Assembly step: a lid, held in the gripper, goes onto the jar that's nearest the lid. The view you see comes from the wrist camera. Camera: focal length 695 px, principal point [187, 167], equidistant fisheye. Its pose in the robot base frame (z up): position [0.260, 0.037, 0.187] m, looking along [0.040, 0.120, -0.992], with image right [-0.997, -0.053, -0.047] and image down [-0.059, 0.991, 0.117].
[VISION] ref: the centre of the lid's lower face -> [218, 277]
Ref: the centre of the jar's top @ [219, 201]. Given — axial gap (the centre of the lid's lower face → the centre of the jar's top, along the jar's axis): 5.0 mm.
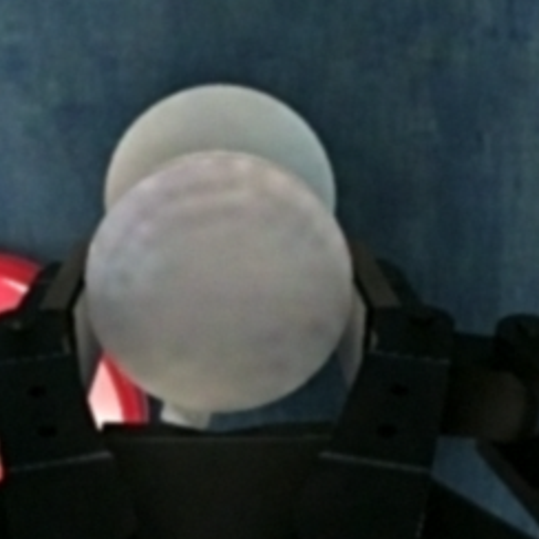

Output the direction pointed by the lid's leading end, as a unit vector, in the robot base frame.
[0.00, 0.00, -1.00]
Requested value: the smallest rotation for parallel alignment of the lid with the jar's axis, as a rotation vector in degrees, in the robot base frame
[0, 0, 0]
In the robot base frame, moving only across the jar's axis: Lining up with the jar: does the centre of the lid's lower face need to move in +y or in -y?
-y
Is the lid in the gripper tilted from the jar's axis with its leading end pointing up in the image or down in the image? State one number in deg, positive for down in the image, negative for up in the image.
0
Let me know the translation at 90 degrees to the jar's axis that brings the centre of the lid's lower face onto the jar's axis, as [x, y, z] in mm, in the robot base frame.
[0.7, -14.9, 0.0]
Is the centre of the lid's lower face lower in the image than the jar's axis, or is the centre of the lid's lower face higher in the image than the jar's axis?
Lower
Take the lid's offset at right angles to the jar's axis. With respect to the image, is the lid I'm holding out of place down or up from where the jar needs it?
down
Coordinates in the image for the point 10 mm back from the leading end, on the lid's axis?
[218, 291]
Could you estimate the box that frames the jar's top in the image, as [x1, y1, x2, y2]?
[103, 84, 335, 313]
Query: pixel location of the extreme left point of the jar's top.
[103, 200]
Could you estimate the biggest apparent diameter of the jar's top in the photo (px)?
232
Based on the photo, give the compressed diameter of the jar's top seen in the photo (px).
224
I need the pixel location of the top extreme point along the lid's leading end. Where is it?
[219, 150]
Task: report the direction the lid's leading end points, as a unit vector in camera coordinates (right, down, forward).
[0.05, -0.12, 0.99]
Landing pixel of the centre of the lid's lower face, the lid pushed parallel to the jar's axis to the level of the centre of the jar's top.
[218, 271]
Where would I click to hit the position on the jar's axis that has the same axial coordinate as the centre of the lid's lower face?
[219, 205]
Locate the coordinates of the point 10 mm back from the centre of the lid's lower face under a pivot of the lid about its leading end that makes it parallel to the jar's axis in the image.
[218, 291]
